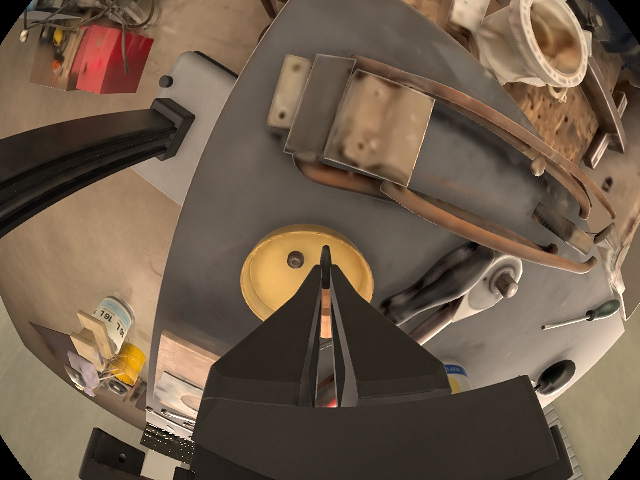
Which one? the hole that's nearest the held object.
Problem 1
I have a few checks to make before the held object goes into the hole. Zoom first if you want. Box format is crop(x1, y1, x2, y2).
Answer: crop(280, 220, 390, 330)
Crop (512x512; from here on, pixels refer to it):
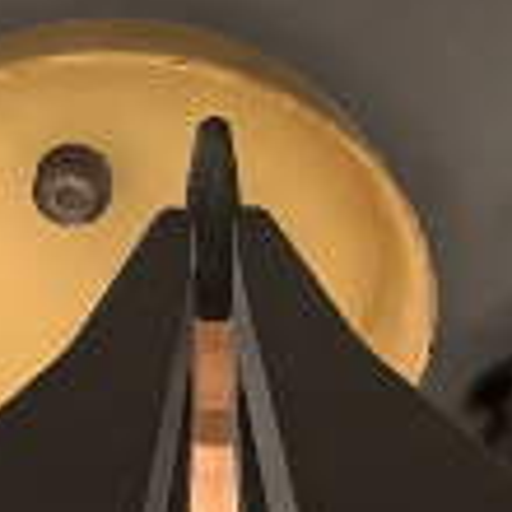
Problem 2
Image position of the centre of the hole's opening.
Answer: (216, 380)
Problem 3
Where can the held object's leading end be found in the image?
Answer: (212, 308)
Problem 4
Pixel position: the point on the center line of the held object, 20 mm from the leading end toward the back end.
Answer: (212, 157)
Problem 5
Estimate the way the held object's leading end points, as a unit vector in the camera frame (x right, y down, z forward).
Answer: [0.02, 0.80, 0.60]
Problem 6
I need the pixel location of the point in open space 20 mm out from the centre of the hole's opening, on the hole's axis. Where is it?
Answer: (215, 270)
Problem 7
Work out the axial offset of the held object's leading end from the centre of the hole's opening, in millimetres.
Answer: 18.8 mm
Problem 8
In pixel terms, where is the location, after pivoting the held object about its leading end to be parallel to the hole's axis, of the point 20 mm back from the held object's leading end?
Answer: (210, 170)
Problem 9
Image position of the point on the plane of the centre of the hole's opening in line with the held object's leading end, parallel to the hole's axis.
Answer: (214, 408)
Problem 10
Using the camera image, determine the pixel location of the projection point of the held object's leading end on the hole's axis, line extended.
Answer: (215, 278)
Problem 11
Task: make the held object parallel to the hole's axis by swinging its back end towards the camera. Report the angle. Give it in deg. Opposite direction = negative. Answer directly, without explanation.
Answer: +5
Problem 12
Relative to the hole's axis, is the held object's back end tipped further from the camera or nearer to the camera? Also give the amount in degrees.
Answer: further, 5°
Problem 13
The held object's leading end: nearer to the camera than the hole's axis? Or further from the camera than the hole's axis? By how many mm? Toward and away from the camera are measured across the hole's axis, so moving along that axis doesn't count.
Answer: nearer, 3.9 mm
